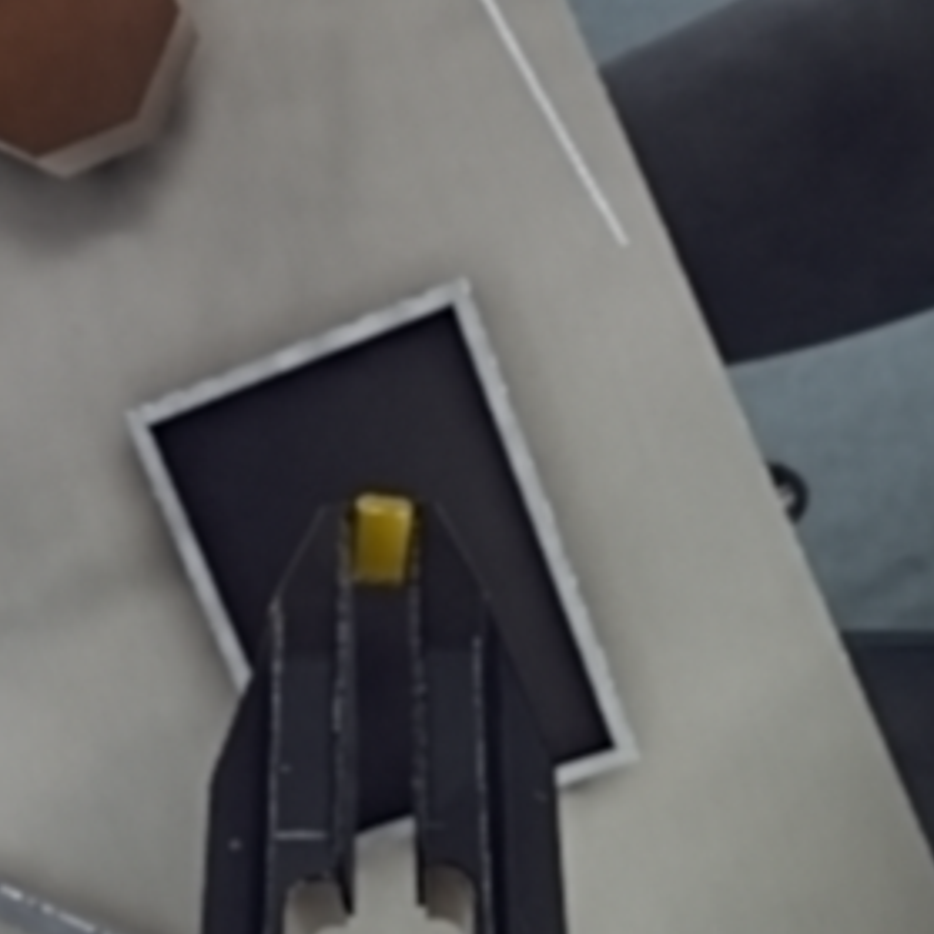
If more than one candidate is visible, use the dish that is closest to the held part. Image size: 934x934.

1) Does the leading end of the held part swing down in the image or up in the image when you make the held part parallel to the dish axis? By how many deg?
down, 1°

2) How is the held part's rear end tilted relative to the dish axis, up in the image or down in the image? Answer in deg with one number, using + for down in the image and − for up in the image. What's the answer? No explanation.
1

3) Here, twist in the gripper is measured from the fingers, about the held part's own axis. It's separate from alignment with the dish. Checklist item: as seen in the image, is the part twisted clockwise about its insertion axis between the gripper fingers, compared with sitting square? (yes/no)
Yes

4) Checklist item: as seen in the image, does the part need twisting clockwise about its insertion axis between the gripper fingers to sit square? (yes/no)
No

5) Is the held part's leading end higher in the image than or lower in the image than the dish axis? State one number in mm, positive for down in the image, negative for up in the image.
-16.2

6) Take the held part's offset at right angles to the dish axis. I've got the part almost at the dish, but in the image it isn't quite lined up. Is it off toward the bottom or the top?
top
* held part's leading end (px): [381, 533]
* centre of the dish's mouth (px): [384, 589]
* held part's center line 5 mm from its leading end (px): [381, 541]
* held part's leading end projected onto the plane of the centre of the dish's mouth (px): [381, 500]
